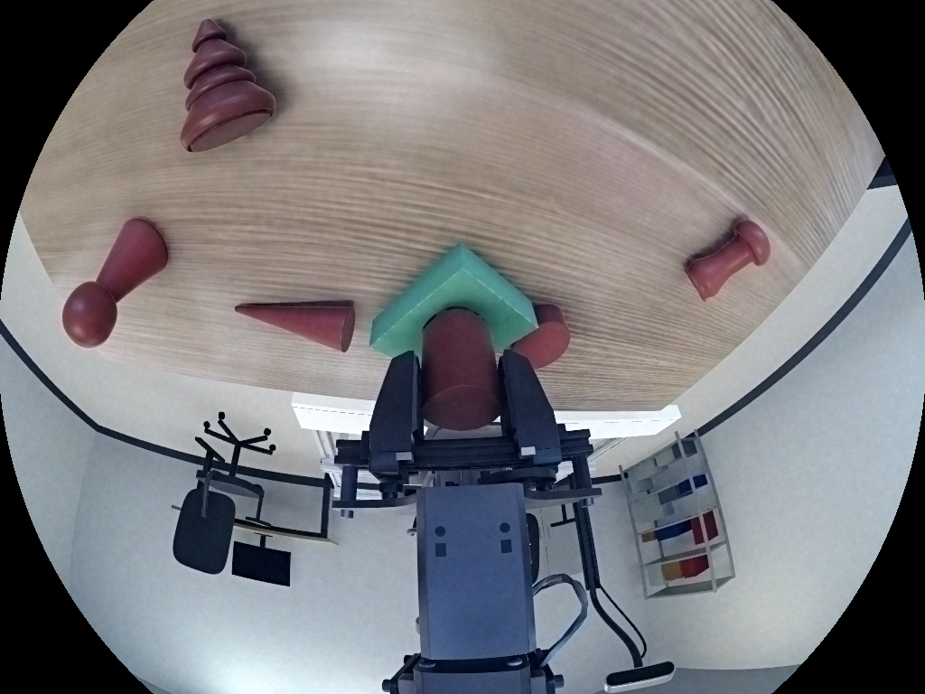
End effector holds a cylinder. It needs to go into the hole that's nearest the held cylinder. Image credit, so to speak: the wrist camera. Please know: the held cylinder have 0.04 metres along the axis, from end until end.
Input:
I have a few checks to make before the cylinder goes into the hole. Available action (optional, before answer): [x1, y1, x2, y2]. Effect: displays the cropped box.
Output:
[340, 220, 530, 410]
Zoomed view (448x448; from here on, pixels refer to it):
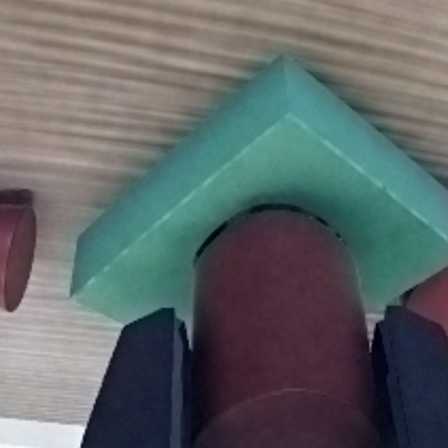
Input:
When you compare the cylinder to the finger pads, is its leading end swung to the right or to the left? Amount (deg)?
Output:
2° left
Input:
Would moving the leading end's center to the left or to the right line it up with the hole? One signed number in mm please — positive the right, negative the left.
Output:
-0.6
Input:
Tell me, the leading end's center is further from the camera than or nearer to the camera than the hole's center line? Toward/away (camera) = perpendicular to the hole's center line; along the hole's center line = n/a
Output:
Nearer
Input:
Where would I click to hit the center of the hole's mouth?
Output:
(276, 273)
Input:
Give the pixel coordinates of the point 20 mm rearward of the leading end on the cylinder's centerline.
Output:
(286, 357)
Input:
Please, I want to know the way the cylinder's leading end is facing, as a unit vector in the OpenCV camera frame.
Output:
[-0.08, -0.78, 0.62]
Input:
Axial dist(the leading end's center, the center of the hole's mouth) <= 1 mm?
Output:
No
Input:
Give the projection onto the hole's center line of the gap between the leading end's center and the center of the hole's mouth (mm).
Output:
6.1
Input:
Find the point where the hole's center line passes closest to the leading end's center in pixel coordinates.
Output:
(278, 295)
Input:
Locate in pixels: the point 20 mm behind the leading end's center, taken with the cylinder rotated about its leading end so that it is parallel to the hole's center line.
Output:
(285, 358)
